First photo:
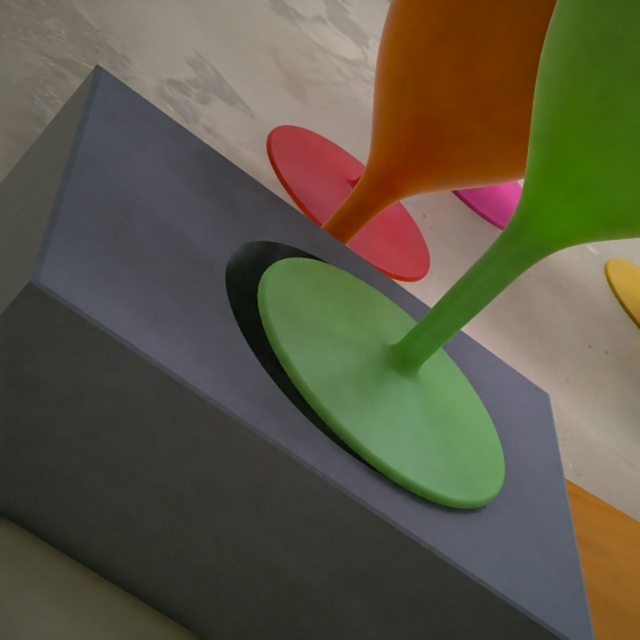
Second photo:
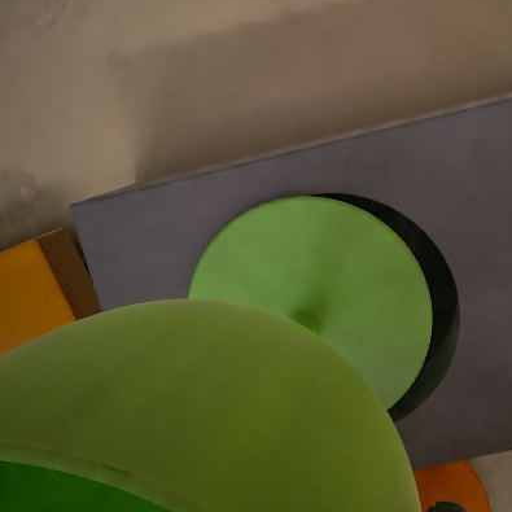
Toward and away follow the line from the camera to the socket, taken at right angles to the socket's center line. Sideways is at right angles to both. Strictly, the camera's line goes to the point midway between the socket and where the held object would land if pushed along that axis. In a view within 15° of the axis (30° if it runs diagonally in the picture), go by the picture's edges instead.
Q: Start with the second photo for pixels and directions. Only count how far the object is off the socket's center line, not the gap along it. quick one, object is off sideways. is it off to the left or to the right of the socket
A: to the left
